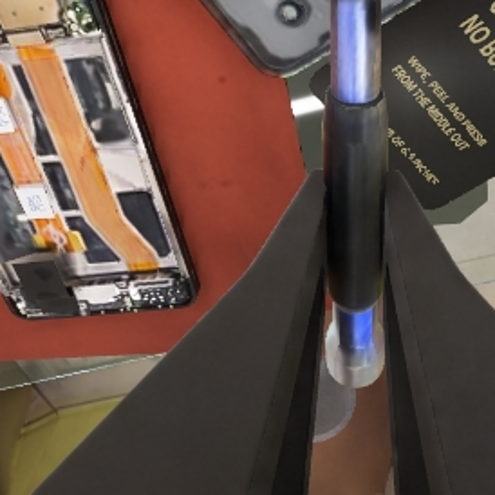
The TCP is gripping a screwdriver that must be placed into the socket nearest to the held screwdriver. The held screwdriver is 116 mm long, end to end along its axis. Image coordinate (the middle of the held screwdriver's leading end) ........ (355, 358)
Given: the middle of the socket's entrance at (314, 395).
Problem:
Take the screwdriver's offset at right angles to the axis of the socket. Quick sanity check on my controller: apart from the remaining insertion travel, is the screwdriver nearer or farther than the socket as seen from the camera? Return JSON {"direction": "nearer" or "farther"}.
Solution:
{"direction": "nearer"}

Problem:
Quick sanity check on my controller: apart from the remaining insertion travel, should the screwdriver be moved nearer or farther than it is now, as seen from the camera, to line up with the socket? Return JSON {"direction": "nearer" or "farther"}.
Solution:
{"direction": "farther"}

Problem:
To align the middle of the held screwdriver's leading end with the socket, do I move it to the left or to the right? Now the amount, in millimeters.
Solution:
Left, 9.2 mm

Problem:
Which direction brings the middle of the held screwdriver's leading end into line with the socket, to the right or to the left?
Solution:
Left

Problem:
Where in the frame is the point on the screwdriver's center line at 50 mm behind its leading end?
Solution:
(354, 175)

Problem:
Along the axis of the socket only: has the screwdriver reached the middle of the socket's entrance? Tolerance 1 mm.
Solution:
No

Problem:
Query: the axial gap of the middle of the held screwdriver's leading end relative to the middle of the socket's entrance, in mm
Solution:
20.9 mm

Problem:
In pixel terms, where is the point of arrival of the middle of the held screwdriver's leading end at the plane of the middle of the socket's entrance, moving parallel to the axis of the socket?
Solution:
(355, 419)
